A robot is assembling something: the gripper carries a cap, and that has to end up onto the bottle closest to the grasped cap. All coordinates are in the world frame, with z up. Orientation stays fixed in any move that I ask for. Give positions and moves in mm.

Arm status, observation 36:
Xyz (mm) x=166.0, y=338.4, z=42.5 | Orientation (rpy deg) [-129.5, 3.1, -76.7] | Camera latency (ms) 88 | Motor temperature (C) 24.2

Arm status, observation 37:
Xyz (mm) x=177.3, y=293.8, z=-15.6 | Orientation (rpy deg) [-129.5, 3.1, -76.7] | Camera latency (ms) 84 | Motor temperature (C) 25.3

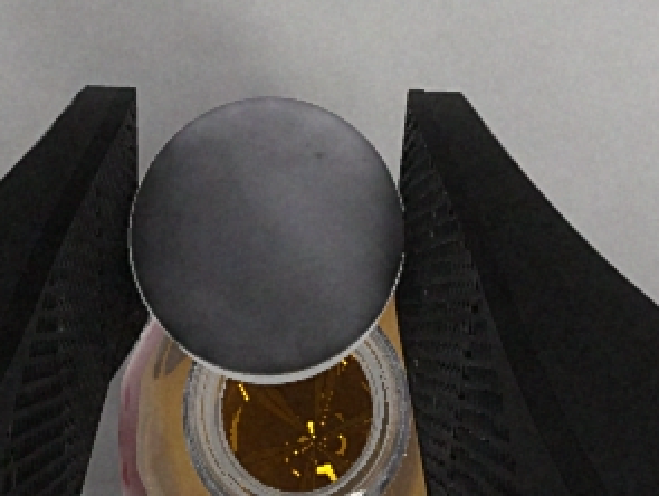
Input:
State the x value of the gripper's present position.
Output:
177.3 mm
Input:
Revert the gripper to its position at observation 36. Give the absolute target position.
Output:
x=166.0, y=338.4, z=42.5
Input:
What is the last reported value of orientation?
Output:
[-129.5, 3.1, -76.7]
